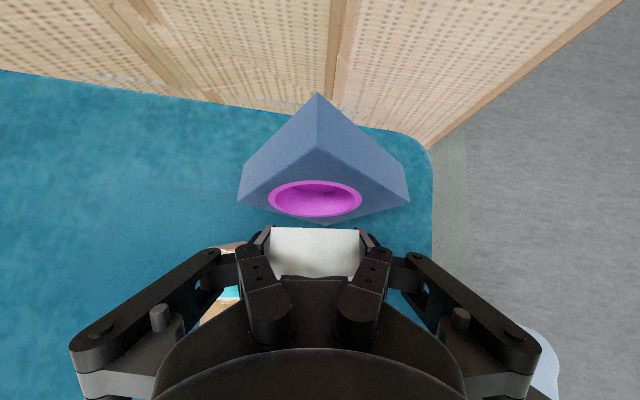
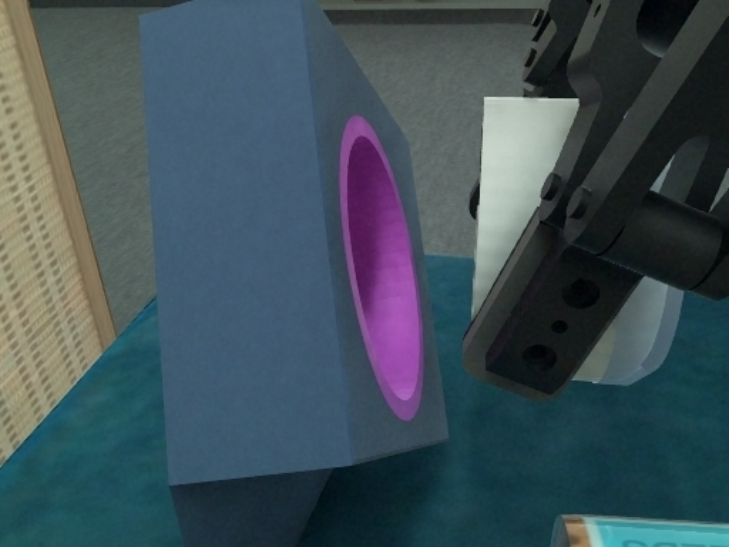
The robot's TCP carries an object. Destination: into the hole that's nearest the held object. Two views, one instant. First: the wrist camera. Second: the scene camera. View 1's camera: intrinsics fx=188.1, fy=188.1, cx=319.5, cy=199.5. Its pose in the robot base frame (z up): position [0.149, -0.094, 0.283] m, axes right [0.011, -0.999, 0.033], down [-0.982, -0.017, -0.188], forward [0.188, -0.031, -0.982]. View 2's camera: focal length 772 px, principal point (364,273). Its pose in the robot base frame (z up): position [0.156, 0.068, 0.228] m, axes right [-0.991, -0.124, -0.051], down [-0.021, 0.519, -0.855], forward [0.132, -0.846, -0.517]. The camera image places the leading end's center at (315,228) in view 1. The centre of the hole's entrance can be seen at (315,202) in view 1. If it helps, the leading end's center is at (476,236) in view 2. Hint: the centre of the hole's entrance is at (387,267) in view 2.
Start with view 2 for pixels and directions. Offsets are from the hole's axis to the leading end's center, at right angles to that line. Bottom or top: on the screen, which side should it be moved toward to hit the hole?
bottom
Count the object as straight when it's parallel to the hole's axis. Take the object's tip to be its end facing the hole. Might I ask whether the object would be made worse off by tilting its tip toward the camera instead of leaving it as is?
Yes
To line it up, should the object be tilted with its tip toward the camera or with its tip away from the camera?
Tilt it 6° with its tip away from the camera.
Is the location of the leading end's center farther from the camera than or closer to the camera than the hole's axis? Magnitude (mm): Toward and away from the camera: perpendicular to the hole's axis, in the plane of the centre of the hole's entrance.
1.6 mm closer
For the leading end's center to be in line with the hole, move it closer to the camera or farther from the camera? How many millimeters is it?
1.6 mm farther
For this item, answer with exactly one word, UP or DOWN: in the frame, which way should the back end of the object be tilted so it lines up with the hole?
UP
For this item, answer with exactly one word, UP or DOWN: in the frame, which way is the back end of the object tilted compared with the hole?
DOWN
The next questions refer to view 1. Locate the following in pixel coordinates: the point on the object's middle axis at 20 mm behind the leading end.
(314,256)
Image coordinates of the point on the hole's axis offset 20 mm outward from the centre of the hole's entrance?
(314,226)
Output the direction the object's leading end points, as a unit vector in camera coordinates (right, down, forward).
[0.03, -0.99, 0.16]
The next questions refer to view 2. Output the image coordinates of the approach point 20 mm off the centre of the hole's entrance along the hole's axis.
(467,253)
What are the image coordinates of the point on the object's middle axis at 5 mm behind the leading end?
(497,237)
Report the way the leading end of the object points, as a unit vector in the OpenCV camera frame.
[-0.99, -0.05, 0.13]
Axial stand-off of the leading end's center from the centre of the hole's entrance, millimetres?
22.9 mm
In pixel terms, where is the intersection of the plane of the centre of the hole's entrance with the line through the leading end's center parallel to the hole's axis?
(383,252)
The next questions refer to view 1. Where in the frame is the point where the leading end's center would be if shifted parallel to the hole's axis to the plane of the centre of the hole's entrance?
(315,200)
